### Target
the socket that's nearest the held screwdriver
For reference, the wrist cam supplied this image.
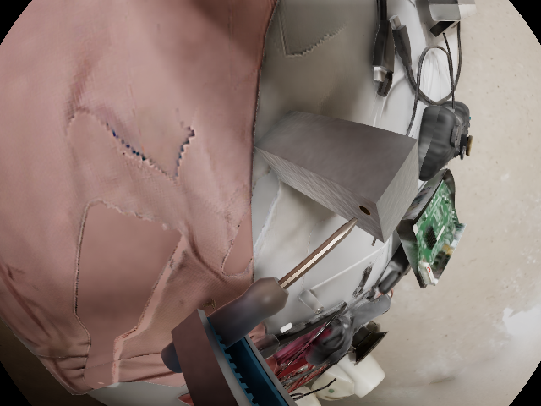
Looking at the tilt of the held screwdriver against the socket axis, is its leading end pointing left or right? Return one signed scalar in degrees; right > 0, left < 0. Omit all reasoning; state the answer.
8
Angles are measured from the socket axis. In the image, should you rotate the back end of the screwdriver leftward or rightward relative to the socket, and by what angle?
Rightward, 8°
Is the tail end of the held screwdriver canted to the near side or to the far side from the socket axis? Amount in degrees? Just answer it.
1° to the far side
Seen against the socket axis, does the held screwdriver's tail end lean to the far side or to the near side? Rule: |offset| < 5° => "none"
none
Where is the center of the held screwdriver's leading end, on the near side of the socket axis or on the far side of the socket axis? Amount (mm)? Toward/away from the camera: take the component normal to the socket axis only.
8.1 mm to the far side
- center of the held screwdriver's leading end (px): x=357, y=218
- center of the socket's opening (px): x=364, y=210
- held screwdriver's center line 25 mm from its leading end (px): x=305, y=265
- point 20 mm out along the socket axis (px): x=326, y=258
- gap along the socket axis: 1.4 mm
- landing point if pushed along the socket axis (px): x=359, y=215
